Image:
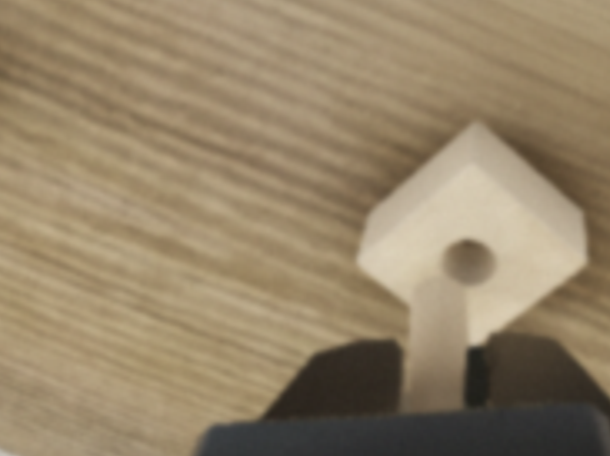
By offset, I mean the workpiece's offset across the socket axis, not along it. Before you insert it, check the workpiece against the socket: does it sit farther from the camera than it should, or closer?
Closer
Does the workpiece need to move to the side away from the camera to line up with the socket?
Yes
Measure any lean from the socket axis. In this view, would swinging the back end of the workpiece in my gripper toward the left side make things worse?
No
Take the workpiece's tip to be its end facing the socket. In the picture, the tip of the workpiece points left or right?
left
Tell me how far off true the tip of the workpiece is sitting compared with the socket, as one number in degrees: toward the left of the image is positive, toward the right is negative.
5.2°
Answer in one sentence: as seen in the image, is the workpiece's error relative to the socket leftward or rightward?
Its error is leftward.
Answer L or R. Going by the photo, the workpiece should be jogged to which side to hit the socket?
R
